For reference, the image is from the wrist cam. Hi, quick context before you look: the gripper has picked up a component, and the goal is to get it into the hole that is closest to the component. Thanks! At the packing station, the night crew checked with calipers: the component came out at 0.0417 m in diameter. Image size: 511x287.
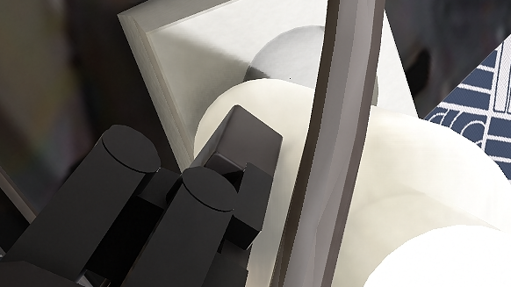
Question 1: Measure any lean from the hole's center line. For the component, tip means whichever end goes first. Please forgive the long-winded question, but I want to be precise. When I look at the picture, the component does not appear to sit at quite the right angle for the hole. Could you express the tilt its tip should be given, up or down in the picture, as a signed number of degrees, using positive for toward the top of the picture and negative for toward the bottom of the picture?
+12°
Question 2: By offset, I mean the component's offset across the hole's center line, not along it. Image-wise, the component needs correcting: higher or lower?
Higher
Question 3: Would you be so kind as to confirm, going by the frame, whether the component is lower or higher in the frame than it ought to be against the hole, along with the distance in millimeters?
Lower, 13 mm
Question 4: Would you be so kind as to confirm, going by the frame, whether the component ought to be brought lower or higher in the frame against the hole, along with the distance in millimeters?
Higher, 13 mm
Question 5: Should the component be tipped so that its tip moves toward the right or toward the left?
Its tip should move toward the left.
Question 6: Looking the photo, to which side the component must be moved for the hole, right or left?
Right
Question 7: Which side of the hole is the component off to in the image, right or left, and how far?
Left, 16 mm
